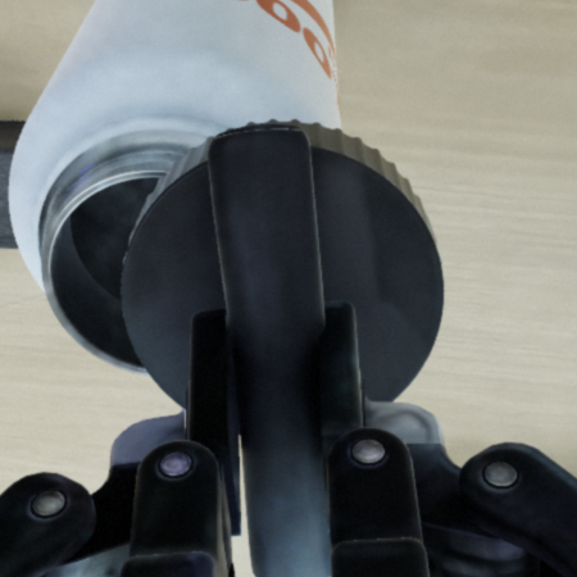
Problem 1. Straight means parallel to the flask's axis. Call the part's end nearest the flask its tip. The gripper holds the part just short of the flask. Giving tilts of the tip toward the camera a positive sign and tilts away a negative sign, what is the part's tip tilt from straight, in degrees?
-8°

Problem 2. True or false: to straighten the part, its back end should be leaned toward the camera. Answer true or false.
false

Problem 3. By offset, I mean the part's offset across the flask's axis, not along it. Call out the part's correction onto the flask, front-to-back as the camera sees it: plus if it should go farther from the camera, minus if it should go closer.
+13.1 mm

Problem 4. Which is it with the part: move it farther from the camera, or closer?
Move it farther from the camera, 13.1 mm.

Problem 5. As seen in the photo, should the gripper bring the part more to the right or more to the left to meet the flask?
It should bring it more to the left.
